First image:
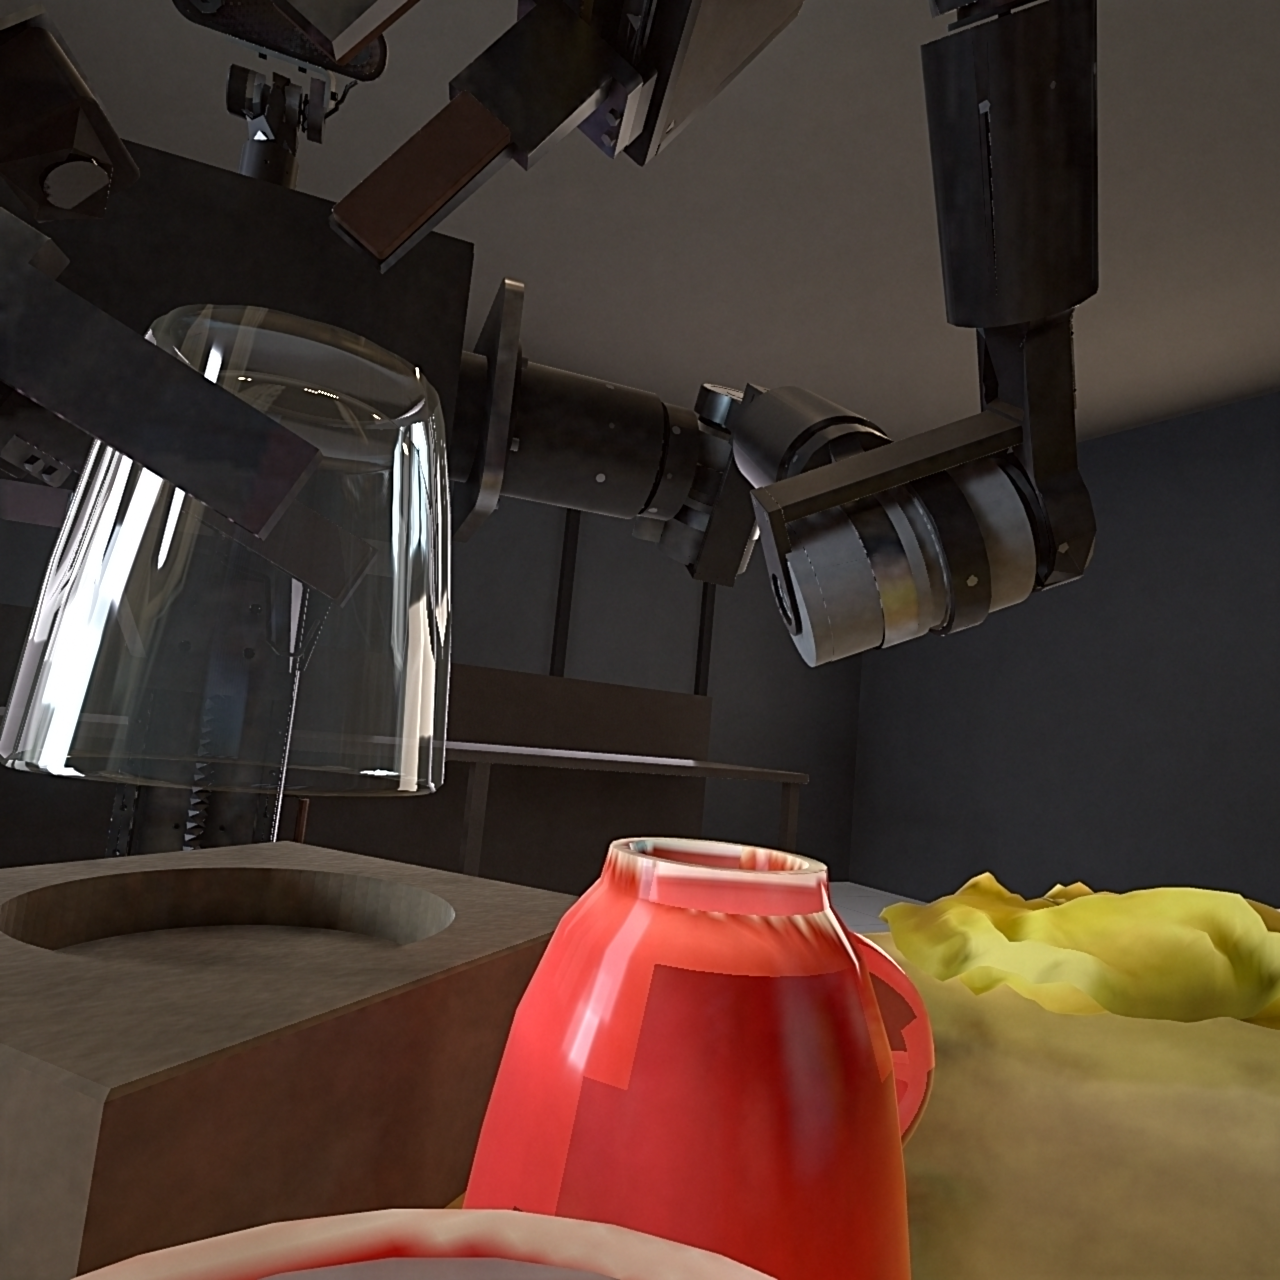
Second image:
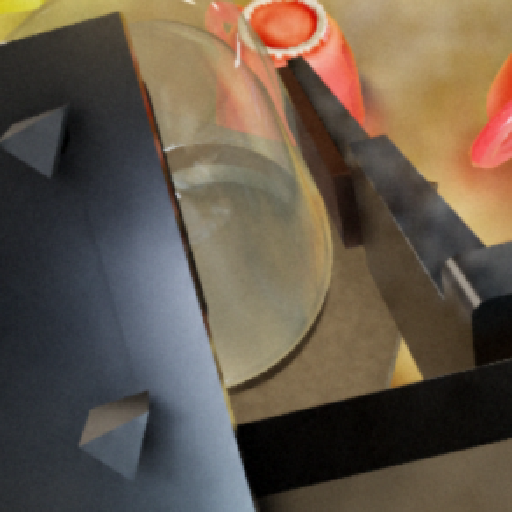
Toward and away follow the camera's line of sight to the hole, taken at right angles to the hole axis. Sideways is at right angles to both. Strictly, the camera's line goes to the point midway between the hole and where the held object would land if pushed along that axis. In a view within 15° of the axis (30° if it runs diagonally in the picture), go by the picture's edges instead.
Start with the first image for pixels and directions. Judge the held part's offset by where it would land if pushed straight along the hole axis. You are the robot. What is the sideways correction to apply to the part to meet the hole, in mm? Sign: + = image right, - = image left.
+4.6 mm
